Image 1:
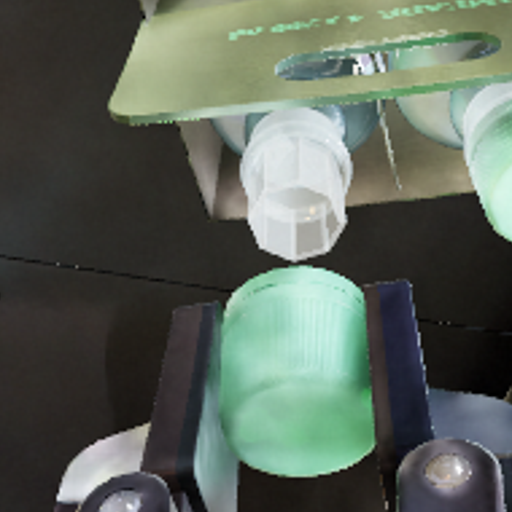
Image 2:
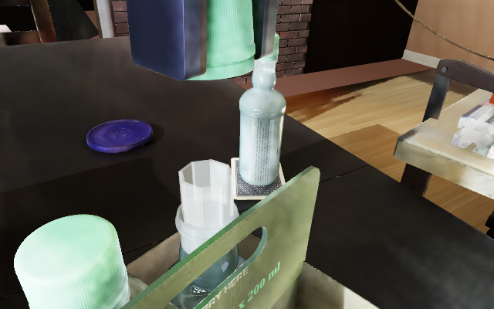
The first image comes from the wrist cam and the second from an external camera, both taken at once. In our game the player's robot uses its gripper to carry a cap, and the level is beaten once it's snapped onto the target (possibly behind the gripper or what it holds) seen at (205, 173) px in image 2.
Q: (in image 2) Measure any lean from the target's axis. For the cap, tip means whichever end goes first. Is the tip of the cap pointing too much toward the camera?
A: Yes
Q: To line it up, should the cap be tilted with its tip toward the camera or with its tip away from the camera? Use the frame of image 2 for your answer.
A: Tilt it 4° with its tip away from the camera.
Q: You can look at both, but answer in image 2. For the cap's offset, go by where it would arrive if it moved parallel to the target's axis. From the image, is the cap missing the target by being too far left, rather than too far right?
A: No
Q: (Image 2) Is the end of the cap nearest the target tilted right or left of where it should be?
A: right
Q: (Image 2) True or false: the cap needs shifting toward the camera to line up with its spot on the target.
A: False
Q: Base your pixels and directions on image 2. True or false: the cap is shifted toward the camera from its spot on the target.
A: True
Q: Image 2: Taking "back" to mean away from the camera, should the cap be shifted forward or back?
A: back
